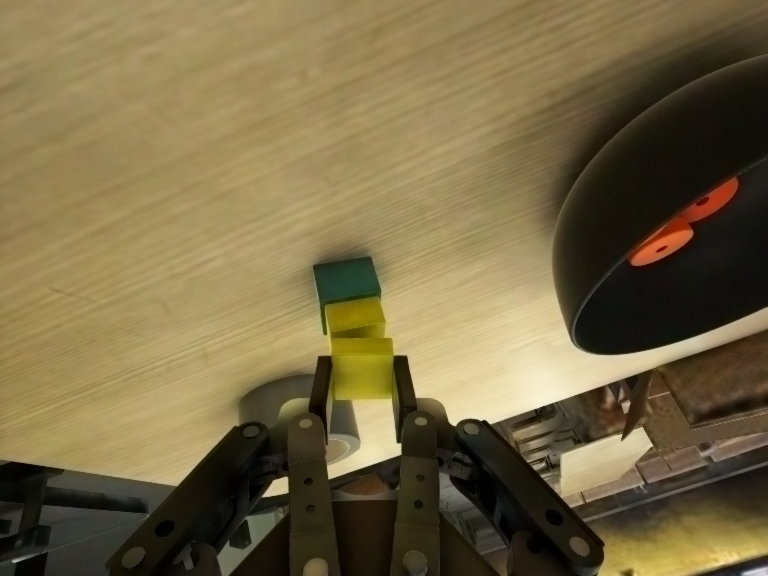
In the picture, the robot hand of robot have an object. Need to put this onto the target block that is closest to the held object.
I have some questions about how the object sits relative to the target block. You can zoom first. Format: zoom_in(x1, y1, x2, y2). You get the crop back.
zoom_in(310, 290, 430, 410)
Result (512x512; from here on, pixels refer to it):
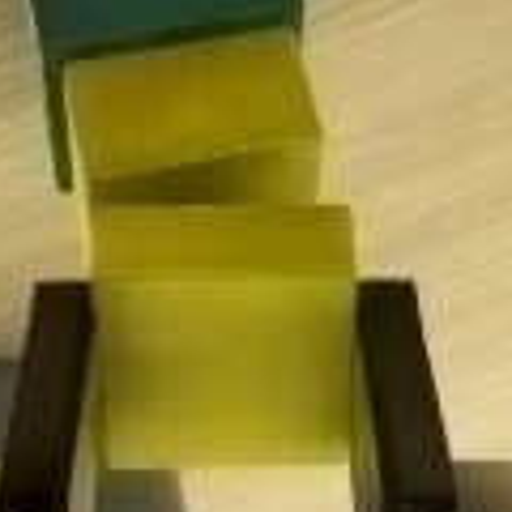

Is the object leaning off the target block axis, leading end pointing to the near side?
no

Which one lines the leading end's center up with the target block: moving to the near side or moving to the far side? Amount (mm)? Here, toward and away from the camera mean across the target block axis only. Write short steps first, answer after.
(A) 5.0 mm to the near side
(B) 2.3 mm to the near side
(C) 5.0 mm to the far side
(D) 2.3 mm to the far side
Leading end at (225, 303), target block at (206, 230)
Gap along the axis ≈ 12.2 mm
Pushed straight on, it lands at (203, 210)
Its miss has a component of 19.8 px to the near side
Scale that way ≈ 3.99 px/mm
Offset = 19.8 / 3.99 = 5.0 mm
Answer: C

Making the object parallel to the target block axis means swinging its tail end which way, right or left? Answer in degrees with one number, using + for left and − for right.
-10
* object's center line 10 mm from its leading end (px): (225, 370)
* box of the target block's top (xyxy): [84, 138, 328, 313]
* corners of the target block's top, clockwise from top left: (84, 183), (328, 138), (312, 271), (95, 313)
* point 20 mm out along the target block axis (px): (242, 382)
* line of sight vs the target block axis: 62°
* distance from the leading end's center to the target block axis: 5.0 mm
